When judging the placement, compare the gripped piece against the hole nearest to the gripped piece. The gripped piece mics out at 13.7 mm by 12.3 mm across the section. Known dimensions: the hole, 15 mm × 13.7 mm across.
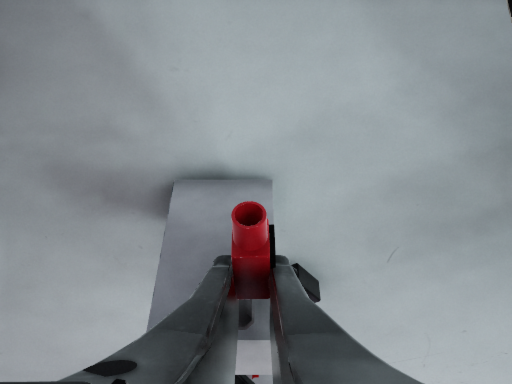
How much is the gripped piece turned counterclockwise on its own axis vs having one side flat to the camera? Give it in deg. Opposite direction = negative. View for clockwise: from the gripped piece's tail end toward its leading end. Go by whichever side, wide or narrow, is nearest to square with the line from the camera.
-2
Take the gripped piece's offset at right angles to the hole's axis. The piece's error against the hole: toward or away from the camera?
Toward
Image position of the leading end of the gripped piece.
[255, 279]
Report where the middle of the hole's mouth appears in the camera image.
[232, 306]
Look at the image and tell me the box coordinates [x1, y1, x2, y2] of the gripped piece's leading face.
[235, 261, 275, 300]
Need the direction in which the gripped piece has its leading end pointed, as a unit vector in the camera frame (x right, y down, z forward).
[0.03, 0.66, 0.75]
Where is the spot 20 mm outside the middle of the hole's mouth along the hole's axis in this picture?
[229, 276]
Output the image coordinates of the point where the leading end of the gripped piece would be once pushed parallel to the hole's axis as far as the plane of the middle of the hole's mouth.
[256, 309]
